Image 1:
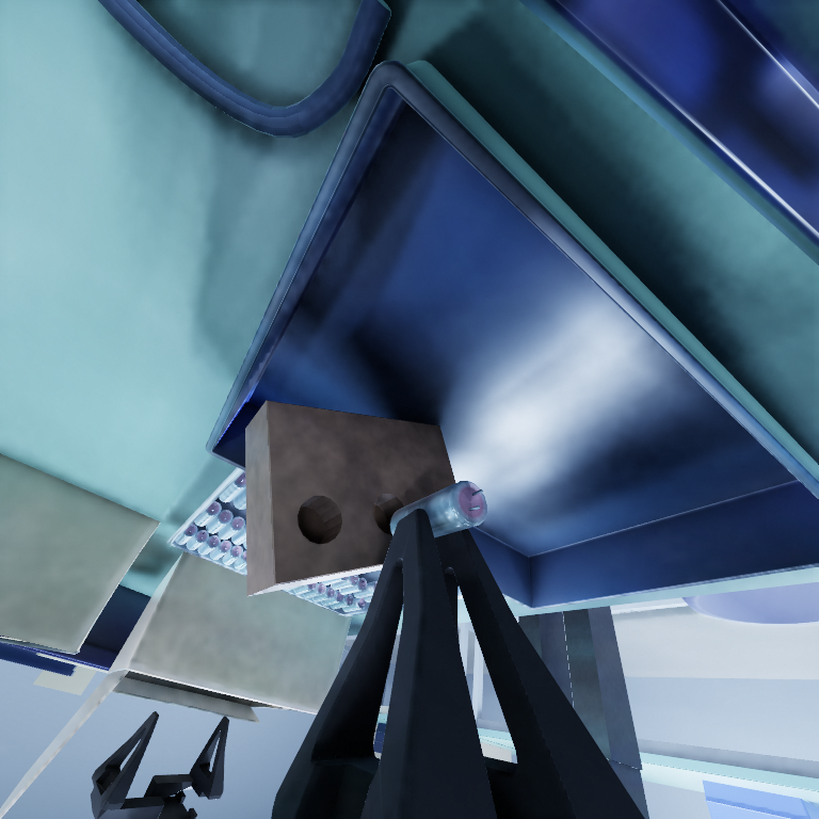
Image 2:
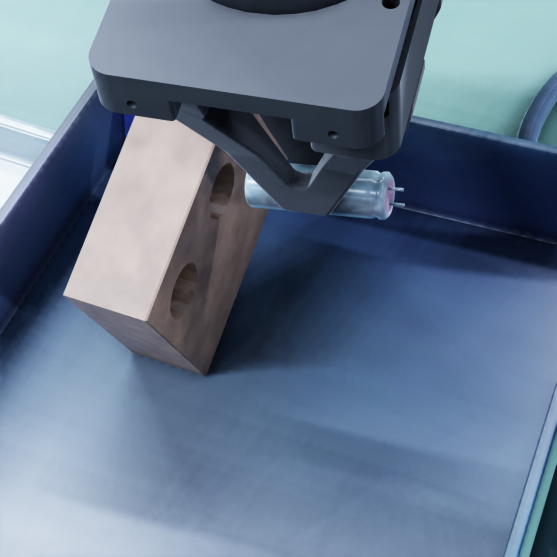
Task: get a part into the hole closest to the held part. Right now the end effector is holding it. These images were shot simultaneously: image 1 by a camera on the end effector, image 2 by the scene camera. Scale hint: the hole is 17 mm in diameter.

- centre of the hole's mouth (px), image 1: (390, 513)
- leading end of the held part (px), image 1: (404, 526)
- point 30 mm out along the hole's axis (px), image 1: (438, 490)
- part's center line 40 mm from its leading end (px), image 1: (470, 502)
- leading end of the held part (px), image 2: (251, 183)
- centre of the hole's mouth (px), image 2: (221, 191)
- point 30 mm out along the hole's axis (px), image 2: (317, 218)
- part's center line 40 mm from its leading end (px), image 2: (387, 195)
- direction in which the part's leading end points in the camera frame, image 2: [-0.95, -0.10, 0.30]
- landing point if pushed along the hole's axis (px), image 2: (218, 174)
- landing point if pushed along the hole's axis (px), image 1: (388, 533)
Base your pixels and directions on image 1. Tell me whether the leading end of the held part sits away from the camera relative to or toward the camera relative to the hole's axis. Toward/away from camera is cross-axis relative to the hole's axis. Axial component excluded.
toward
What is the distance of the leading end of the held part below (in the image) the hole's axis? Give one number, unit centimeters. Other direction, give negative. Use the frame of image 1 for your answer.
0.68
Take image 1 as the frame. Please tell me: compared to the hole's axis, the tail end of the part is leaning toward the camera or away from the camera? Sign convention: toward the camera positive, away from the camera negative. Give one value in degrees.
10
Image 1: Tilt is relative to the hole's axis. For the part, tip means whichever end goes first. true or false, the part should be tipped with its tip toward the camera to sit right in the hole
true
